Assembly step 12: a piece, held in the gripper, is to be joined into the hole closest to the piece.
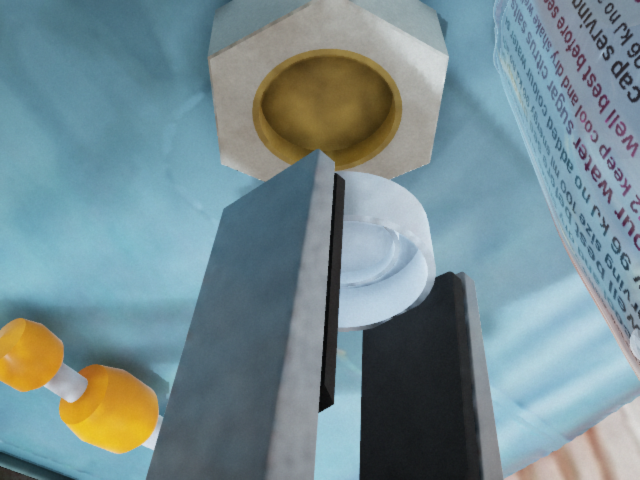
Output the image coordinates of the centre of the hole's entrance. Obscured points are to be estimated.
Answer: [327, 115]
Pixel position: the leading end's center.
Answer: [342, 232]
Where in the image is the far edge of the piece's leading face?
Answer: [345, 286]
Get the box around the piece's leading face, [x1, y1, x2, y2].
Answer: [256, 167, 428, 286]
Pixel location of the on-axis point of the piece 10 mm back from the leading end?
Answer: [343, 270]
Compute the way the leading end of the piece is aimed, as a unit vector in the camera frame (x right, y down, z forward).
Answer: [-0.01, -0.73, 0.68]
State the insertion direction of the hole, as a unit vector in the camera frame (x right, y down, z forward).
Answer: [-0.02, -0.74, 0.68]
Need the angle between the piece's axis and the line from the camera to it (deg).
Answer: 47°
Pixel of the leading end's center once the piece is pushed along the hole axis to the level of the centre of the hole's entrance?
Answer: [332, 78]
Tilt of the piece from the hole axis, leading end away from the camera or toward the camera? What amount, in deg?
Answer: 0°
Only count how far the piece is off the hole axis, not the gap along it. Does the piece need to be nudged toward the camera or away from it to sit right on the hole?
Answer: Away from it
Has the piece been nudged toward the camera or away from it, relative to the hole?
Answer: Toward it
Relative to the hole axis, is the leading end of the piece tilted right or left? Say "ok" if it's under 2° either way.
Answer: ok
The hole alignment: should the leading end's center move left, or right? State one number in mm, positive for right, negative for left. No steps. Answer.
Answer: -2
